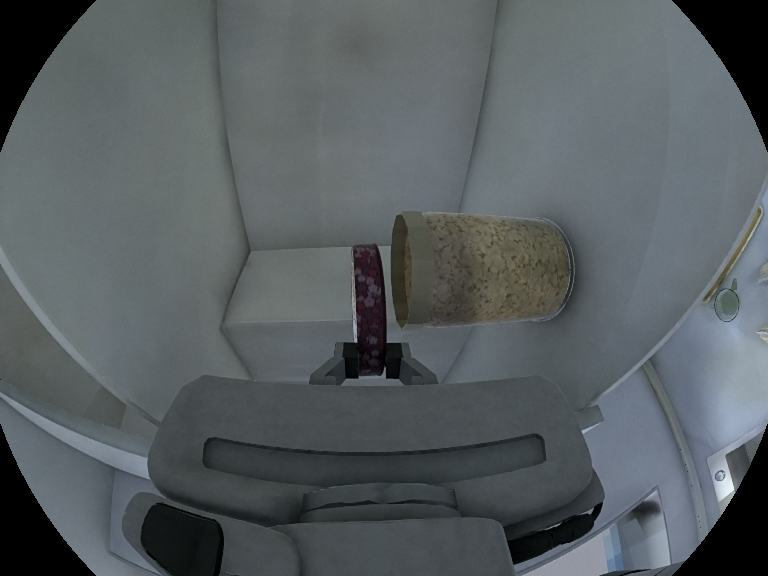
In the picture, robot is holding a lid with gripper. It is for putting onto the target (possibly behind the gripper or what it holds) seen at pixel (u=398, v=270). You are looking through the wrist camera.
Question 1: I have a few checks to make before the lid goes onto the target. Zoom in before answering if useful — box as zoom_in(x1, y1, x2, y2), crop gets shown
zoom_in(220, 180, 530, 490)
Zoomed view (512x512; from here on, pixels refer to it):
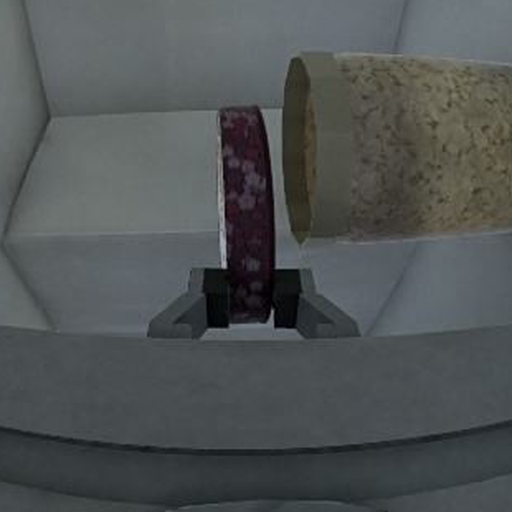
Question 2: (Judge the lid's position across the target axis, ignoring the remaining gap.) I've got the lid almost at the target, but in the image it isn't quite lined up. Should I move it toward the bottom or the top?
top
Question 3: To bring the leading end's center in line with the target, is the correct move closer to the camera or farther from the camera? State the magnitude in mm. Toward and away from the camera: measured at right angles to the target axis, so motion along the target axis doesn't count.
Hard to tell from this view: somewhere between 3.0 mm closer and 15.0 mm farther. I'd look again from closer, or from another side.
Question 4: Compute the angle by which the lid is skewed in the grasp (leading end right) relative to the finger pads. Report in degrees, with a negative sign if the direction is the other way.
85
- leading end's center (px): (259, 213)
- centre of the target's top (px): (295, 150)
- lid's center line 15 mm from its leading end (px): (227, 215)
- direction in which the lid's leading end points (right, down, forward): [0.99, -0.03, 0.14]
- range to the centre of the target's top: 22.3 cm
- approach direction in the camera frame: [0.99, -0.03, 0.13]
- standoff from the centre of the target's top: 18.2 mm
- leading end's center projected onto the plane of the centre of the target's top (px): (297, 212)
